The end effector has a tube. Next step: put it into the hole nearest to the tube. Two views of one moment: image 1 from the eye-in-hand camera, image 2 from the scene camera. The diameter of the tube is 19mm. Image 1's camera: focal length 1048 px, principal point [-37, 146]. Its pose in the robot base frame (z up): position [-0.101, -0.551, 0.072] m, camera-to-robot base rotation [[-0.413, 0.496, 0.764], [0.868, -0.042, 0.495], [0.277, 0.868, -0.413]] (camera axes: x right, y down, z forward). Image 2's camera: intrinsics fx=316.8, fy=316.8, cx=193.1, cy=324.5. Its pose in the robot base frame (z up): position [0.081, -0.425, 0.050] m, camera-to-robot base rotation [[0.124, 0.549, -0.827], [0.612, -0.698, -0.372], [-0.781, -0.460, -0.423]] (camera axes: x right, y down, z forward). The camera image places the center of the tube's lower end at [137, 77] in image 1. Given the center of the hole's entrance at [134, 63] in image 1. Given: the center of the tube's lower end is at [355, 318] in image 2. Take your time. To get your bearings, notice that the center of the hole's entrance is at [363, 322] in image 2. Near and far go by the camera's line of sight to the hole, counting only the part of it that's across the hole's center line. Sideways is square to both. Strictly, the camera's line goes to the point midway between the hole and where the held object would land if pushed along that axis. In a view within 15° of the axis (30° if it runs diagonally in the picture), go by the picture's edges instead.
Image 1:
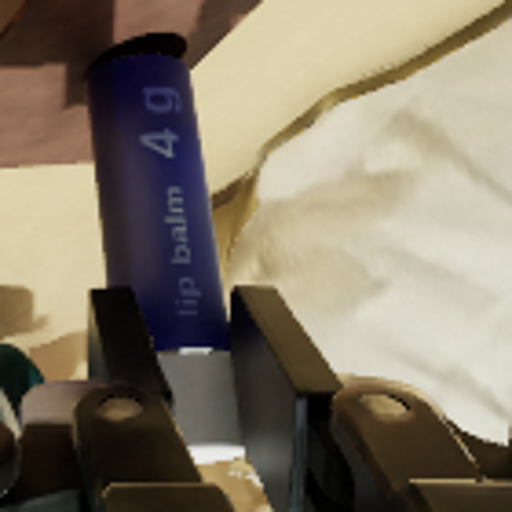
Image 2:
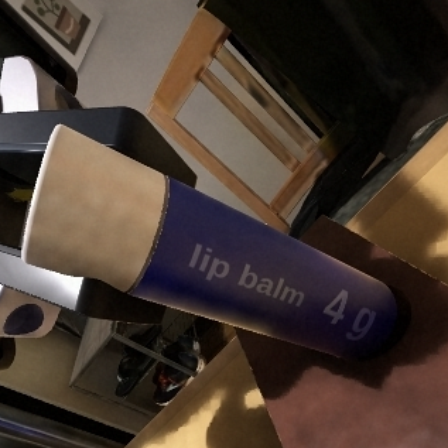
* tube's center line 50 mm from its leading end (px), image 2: [154, 240]
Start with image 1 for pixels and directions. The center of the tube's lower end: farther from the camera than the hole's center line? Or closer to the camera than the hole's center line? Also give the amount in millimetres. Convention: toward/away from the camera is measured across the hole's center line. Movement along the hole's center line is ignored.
0 mm
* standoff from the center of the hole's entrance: 3 mm
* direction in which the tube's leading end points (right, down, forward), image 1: [-0.05, -0.91, 0.40]
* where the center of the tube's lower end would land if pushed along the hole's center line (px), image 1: [131, 63]
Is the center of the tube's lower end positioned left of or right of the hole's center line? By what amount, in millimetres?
left, 1 mm
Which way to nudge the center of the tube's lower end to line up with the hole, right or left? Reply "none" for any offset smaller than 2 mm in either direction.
none
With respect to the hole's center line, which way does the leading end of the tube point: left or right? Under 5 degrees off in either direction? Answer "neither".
right
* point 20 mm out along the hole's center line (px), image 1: [174, 158]
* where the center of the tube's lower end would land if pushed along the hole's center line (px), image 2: [362, 324]
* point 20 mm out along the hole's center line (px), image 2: [309, 277]
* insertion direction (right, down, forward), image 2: [0.78, 0.46, 0.42]
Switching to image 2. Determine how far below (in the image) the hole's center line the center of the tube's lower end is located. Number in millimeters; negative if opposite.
+1
